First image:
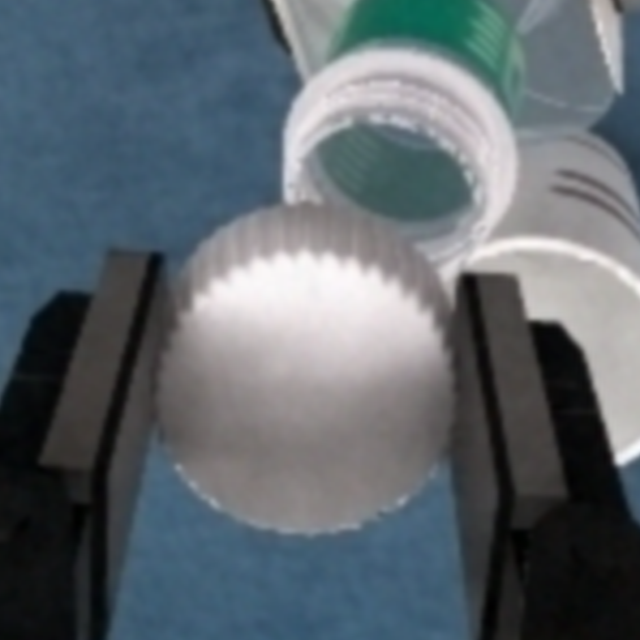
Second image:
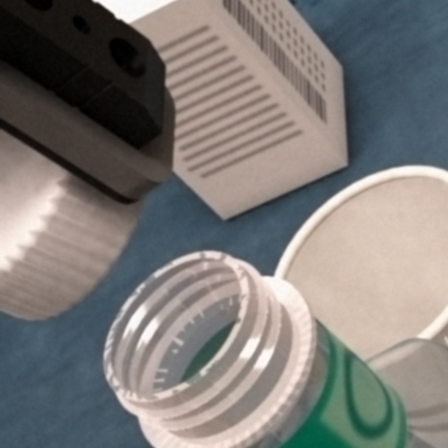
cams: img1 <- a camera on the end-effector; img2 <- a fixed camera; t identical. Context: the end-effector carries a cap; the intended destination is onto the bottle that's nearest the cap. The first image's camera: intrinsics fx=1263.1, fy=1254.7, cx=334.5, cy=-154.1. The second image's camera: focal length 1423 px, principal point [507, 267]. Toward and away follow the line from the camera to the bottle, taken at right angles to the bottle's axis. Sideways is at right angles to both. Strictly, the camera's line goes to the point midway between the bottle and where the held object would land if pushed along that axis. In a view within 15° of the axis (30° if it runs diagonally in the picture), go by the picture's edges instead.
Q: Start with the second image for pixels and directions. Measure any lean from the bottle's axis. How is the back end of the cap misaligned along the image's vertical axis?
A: Tilted down
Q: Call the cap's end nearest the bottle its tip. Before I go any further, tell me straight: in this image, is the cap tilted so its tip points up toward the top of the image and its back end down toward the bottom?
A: Yes
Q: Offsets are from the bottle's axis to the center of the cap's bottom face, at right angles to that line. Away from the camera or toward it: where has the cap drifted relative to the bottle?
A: Toward it
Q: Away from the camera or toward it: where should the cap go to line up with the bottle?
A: Away from it
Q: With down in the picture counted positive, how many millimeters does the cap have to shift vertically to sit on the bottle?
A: 3 mm
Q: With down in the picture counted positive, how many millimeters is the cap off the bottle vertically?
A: -3 mm
